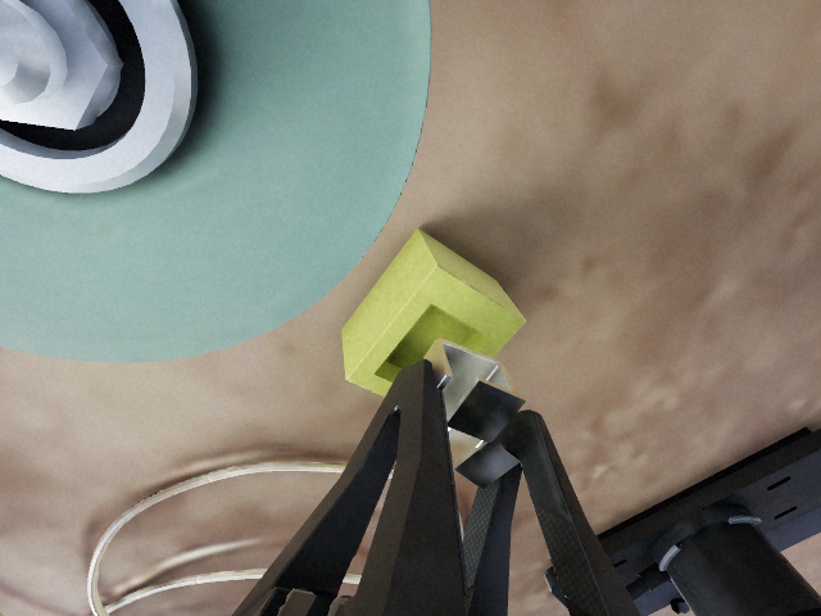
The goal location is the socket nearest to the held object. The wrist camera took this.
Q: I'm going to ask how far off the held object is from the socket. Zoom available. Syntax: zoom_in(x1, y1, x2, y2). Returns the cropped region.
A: zoom_in(320, 260, 510, 450)
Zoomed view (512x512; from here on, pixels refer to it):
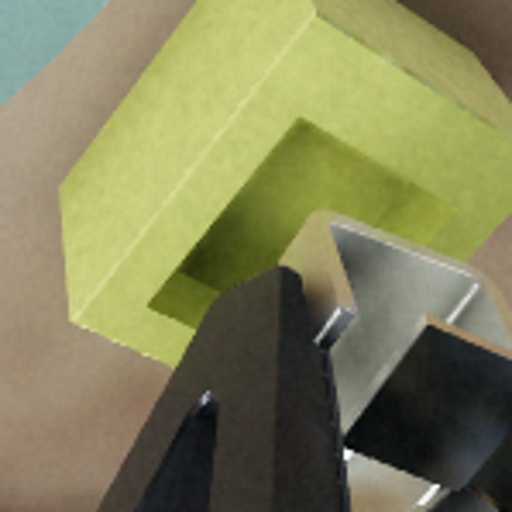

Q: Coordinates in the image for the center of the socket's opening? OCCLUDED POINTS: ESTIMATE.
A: (302, 257)

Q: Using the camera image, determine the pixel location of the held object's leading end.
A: (329, 337)

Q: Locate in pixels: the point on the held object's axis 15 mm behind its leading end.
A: (357, 431)

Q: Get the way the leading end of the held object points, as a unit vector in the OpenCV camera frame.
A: [-0.14, -0.52, 0.84]

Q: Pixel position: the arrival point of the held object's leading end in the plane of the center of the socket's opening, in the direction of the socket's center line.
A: (299, 254)

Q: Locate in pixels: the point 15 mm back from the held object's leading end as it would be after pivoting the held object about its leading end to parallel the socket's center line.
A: (362, 428)

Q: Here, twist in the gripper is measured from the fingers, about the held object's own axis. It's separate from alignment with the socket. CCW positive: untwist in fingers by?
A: -7°

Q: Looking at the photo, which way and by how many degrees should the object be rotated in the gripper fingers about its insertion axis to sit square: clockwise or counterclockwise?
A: clockwise, 7°

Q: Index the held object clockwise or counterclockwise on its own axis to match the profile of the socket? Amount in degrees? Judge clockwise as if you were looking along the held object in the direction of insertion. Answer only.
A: 8° clockwise

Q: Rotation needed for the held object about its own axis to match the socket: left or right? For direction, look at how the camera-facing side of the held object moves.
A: Right
